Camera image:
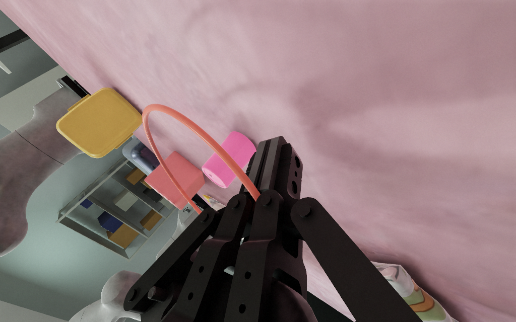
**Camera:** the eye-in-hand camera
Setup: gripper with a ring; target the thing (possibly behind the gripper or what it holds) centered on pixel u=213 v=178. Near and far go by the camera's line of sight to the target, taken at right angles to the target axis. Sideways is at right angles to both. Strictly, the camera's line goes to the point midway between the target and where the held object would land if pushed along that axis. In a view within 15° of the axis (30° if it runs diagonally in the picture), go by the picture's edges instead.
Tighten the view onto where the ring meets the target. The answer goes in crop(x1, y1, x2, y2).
crop(50, 20, 340, 310)
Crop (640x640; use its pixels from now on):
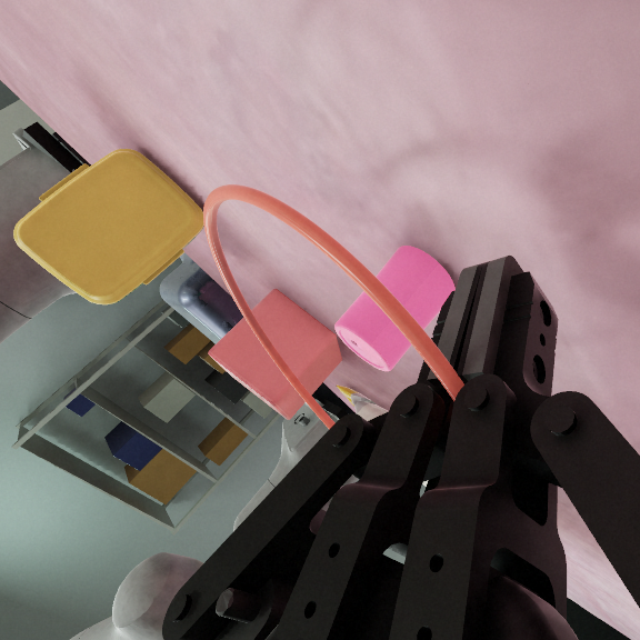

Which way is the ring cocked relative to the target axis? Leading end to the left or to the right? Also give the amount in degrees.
right, 9.9°

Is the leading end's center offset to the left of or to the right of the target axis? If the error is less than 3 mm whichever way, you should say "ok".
right

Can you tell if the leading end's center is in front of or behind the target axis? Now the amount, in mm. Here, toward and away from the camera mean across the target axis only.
in front, 14.7 mm

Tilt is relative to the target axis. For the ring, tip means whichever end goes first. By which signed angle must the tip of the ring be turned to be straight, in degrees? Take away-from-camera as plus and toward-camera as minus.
-5.4°

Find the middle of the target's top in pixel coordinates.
(361, 348)

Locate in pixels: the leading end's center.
(350, 381)

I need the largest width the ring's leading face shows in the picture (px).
456 px

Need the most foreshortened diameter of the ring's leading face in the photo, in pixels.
131 px

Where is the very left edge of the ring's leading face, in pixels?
(211, 220)

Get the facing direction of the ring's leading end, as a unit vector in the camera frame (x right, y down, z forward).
[0.65, -0.57, 0.50]

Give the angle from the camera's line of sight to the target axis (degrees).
76.8°

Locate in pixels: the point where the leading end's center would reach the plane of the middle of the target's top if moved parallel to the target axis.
(377, 349)

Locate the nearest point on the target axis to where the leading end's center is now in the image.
(336, 378)

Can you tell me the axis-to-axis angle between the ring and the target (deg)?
11.3°
